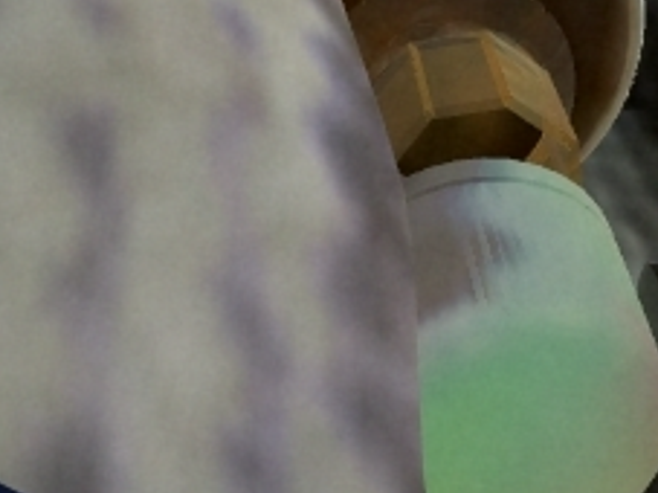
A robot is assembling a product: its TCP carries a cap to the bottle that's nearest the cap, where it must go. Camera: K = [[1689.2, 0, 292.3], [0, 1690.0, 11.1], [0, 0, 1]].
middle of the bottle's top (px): (480, 195)
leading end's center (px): (469, 276)
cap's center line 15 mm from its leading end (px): (489, 379)
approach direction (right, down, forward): [-0.02, -0.34, 0.94]
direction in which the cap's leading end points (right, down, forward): [-0.04, -0.53, 0.85]
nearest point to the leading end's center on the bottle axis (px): (507, 295)
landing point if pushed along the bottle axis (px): (446, 177)
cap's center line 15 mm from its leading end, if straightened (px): (487, 353)
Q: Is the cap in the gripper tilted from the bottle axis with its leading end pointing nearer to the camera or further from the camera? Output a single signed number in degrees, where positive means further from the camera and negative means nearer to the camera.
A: -12
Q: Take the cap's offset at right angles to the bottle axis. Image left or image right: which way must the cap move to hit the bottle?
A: Image right
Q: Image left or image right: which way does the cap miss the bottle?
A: Image left
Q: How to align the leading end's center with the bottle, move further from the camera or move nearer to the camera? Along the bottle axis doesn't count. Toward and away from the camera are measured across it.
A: further
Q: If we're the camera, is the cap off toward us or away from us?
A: toward us
